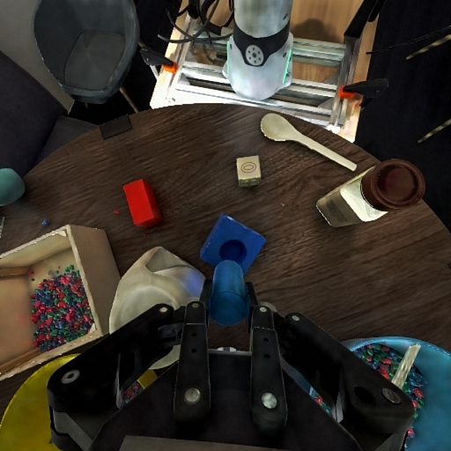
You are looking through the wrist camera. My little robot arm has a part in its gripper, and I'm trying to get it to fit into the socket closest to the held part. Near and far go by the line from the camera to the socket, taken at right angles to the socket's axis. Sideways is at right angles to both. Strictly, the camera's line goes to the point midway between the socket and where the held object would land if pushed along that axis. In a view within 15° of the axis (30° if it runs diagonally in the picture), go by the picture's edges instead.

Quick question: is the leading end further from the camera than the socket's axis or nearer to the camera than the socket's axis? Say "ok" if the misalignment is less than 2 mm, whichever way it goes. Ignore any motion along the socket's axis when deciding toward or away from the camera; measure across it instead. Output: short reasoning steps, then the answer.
Leading end at [228, 272], socket at [233, 253]
Gap along the axis ≈ 22.4 mm
Pushed straight in, it lands at [225, 264]
Its miss has a component of 8.1 px further from the camera
Scale that way ≈ 0.81 px/mm
Offset = 8.1 / 0.81 = 10.0 mm
Answer: Further
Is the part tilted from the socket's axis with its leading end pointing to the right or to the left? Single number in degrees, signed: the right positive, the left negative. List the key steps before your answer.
Leading end at [228, 272]
50 mm back along its center line: [227, 301]
If it were straight, that would be at [236, 300]
The difference has a component of 9.1 px to the left
At about 1.26 px/mm, that's 9.1 / 1.26 = 7.2 mm
Its rear end leans asin(7.2 / 50) = 8° that way, so its leading end points to the right
Answer: 8
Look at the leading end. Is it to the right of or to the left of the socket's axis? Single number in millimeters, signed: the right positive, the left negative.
-12.5
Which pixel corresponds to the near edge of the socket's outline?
[228, 240]
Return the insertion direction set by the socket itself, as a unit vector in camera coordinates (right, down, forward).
[-0.12, -0.19, 0.97]
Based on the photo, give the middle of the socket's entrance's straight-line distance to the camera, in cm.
22.5 cm
